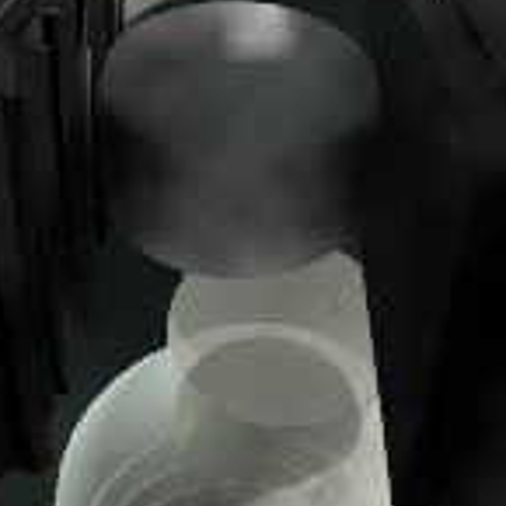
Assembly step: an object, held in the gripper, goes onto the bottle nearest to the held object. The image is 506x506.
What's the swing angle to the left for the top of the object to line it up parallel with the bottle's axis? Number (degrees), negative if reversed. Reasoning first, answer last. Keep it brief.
Leading end at (234, 189)
10 mm back along its center line: (237, 104)
If it were straight, that would be at (238, 114)
The difference has a component of 2.2 px to the left
At about 11.45 px/mm, that's 2.2 / 11.45 = 0.2 mm
Its top leans asin(0.2 / 10) = 1° that way, so its leading end points to the right
Answer: -1
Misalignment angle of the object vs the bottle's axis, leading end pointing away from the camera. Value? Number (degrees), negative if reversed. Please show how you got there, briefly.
If it were straight, the object would be seen about 41° from end-on
It's seen about 48° from end-on
Its top leans 48 - 41 = 7° further from the camera, so its leading end points nearer to the camera
Answer: -7
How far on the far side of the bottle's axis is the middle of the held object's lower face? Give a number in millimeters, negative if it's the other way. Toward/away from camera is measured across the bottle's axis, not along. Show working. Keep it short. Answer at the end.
Leading end at (234, 189), bottle at (282, 324)
Gap along the axis ≈ 8.6 mm
Pushed straight on, it lands at (230, 243)
Its miss has a component of 75.1 px further from the camera
Scale that way ≈ 8.23 px/mm
Offset = 75.1 / 8.23 = 9.1 mm
Answer: 9.1
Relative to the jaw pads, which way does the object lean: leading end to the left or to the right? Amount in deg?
0°
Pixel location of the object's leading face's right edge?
(364, 200)
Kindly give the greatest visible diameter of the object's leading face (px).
261
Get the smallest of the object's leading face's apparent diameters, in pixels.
176
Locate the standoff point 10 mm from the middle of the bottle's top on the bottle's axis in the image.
(292, 264)
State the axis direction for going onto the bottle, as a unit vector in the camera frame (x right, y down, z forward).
[-0.06, 0.72, 0.69]
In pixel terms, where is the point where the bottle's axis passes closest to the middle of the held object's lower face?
(290, 273)
